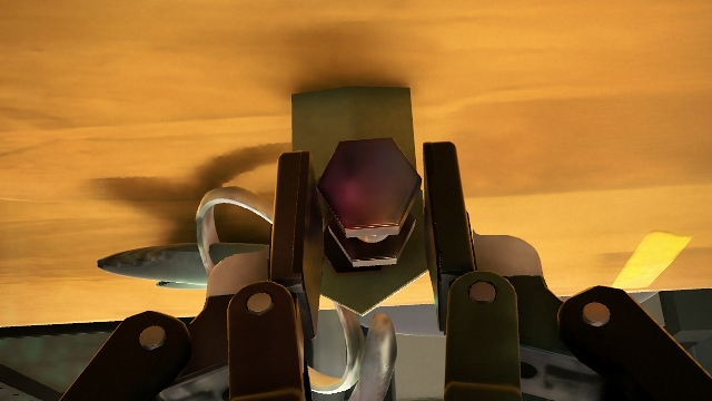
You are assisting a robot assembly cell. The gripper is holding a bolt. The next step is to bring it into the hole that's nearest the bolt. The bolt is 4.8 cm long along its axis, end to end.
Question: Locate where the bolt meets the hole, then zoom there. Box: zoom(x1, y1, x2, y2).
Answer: zoom(300, 140, 490, 330)
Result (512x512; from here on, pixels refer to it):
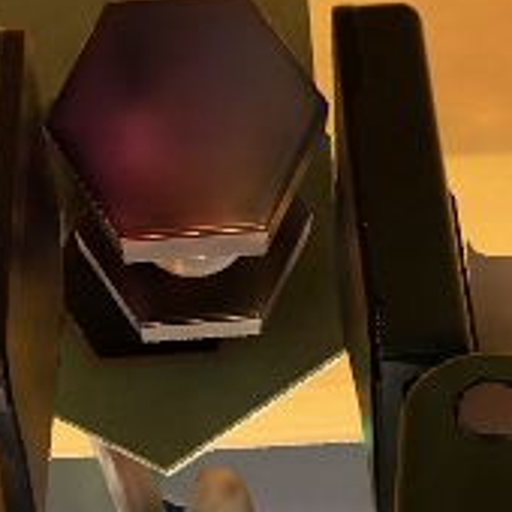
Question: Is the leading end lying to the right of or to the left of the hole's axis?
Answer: Right
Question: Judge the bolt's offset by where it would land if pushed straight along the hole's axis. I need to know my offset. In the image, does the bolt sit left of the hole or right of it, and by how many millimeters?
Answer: Right of it, 4.4 mm
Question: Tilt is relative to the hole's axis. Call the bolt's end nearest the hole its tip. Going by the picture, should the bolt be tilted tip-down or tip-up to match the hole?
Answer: tip-up
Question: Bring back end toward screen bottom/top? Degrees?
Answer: Toward screen bottom, 6°
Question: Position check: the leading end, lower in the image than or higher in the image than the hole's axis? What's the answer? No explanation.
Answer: Higher
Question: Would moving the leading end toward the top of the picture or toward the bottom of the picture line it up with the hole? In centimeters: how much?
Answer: Down, 0.08 cm
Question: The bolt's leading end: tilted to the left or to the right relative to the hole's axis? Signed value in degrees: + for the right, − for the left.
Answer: 0
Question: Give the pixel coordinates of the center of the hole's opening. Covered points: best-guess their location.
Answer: (151, 254)
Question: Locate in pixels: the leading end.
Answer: (195, 242)
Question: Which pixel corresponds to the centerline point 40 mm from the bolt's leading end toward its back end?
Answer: (187, 138)
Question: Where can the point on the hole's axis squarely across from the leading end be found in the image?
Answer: (150, 250)
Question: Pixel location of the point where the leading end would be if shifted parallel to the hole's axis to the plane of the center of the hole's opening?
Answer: (195, 246)
